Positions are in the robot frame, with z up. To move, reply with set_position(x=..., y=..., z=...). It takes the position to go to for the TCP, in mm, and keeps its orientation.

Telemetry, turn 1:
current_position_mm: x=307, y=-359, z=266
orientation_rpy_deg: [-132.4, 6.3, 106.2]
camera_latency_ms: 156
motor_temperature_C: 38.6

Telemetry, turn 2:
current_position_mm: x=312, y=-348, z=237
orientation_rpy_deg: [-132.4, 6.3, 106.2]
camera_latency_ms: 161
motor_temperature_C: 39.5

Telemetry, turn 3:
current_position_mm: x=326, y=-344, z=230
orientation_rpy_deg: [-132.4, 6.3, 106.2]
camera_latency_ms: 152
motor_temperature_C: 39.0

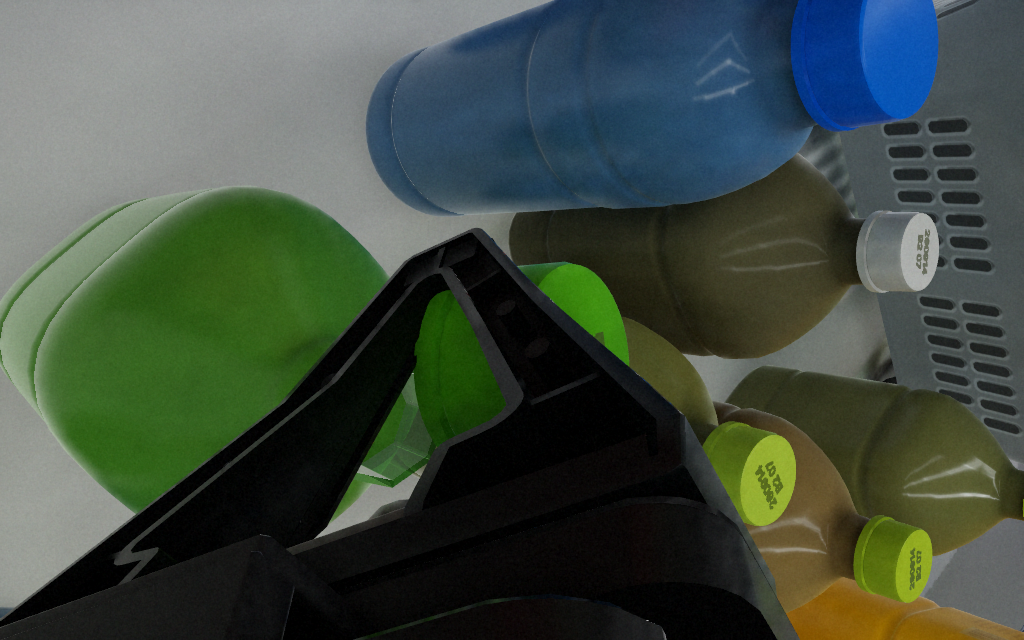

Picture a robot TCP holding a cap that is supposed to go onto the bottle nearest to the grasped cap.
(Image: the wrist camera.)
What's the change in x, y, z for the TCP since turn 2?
x=14, y=4, z=-7
